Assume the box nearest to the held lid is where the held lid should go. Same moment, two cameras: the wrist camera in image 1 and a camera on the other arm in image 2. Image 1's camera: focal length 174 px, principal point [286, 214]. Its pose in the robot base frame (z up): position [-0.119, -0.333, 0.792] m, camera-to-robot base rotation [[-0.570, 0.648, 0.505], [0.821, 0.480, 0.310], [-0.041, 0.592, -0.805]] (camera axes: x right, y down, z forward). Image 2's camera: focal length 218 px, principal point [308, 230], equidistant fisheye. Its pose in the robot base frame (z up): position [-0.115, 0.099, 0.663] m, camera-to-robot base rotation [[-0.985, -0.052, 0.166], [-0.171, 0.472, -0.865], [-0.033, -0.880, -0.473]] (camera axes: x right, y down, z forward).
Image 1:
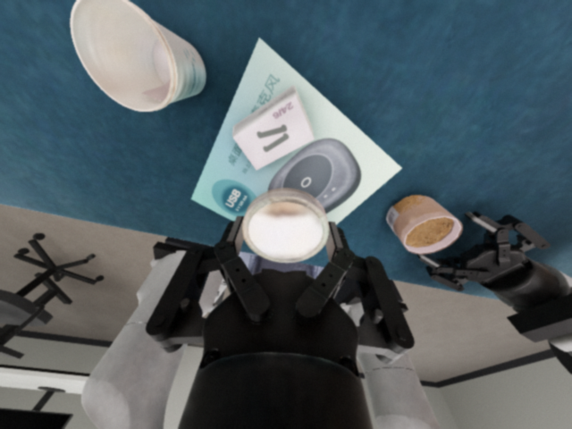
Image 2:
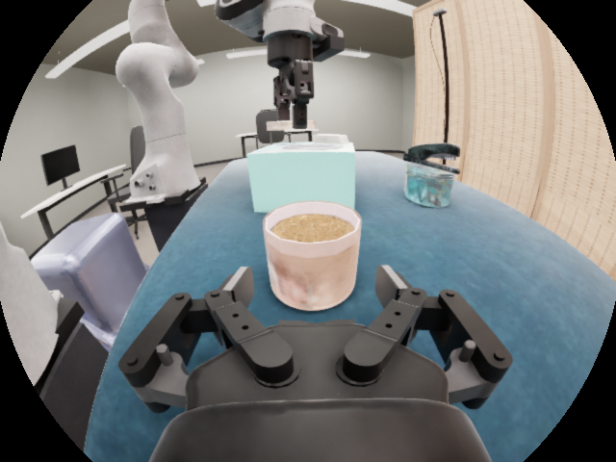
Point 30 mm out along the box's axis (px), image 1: [286, 200]
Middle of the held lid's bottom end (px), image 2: [291, 129]
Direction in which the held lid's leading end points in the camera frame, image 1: [0.03, -0.57, 0.82]
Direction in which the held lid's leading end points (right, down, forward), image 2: [0.01, 0.88, 0.47]
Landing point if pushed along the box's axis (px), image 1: [286, 208]
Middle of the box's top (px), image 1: [287, 185]
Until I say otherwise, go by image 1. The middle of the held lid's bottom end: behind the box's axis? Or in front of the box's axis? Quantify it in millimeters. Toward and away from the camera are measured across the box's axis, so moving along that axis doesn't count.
Behind, 29.2 mm
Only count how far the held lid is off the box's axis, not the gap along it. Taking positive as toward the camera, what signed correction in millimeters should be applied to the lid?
+29.2 mm
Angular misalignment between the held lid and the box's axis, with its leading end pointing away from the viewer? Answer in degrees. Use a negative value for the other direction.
1
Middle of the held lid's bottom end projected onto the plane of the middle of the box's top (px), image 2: [292, 146]
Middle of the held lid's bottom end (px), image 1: [285, 224]
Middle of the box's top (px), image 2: [307, 145]
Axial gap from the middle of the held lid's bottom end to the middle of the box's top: 30.4 mm
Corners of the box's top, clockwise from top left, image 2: [246, 153], [277, 142], [352, 141], [355, 151]
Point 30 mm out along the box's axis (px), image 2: [307, 128]
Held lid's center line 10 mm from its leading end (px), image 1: [285, 231]
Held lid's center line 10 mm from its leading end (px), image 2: [291, 123]
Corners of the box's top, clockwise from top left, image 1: [258, 36], [403, 168], [301, 256], [189, 199]
